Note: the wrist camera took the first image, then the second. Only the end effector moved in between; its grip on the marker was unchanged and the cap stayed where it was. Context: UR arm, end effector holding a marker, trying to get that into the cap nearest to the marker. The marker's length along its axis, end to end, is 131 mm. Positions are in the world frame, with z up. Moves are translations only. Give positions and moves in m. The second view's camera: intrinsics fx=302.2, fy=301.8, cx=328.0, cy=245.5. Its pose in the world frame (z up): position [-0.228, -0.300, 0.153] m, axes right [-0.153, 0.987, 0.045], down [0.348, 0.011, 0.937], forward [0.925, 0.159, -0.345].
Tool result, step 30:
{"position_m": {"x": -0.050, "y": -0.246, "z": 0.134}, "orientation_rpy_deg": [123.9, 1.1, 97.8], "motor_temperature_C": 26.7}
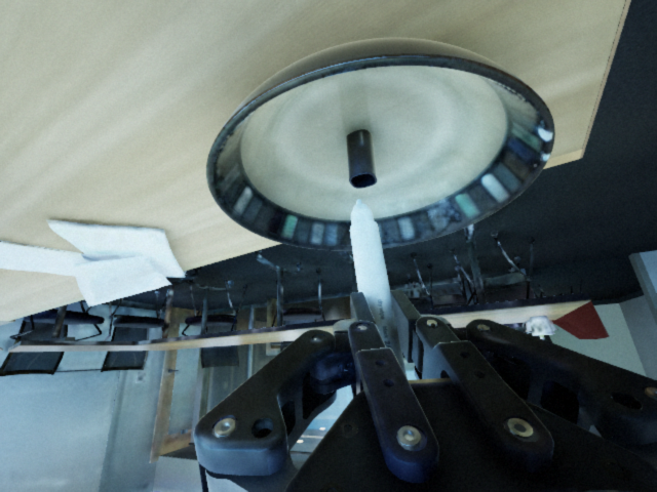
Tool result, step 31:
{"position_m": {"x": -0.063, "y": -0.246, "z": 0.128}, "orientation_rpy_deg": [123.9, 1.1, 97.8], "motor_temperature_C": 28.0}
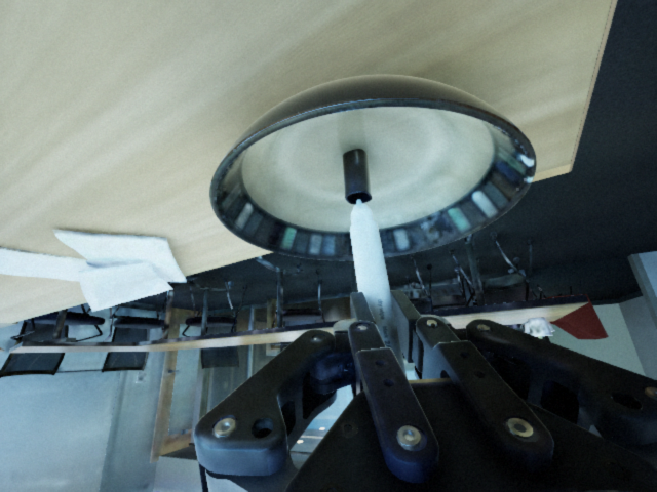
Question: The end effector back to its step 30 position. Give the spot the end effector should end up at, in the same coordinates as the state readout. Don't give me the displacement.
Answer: {"x": -0.050, "y": -0.246, "z": 0.134}

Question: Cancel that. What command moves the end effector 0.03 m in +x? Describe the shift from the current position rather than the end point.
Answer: {"x": 0.030, "y": 0.000, "z": 0.000}
